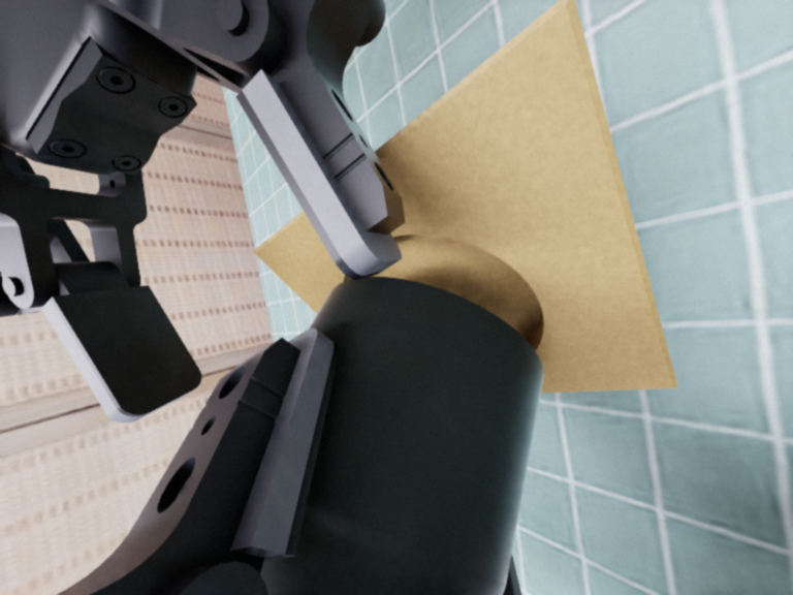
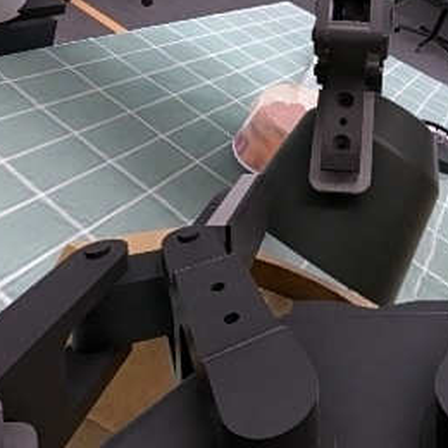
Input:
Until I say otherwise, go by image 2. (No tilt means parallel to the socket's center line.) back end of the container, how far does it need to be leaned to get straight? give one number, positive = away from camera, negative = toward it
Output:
-5°
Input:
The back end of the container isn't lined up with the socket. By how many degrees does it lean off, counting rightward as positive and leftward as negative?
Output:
+9°
